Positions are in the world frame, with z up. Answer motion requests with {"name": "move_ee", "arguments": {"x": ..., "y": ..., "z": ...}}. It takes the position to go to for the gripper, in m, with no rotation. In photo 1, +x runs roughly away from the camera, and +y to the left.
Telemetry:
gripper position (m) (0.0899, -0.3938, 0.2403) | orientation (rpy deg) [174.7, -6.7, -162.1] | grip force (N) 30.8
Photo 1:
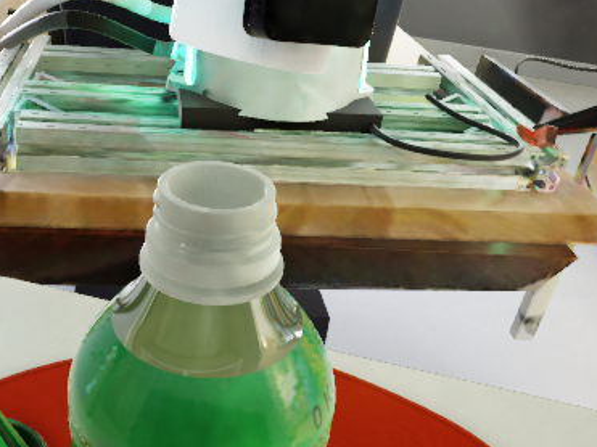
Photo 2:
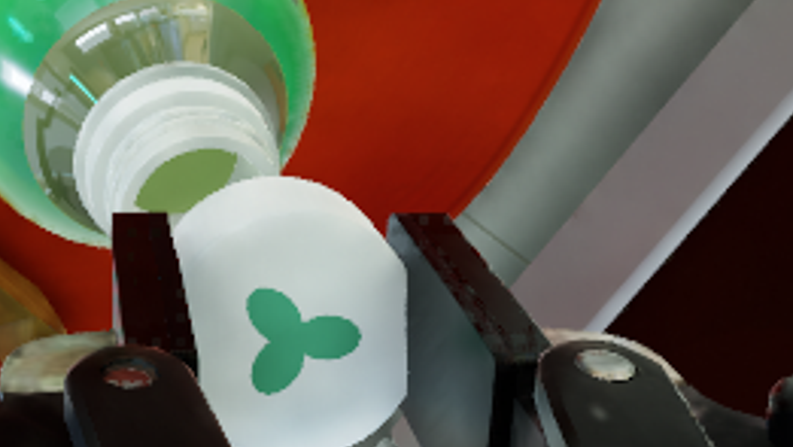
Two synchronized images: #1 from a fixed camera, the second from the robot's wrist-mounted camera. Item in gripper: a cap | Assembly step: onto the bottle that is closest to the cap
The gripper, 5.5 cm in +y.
{"name": "move_ee", "arguments": {"x": 0.0899, "y": -0.3388, "z": 0.2403}}
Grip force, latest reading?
30.8 N
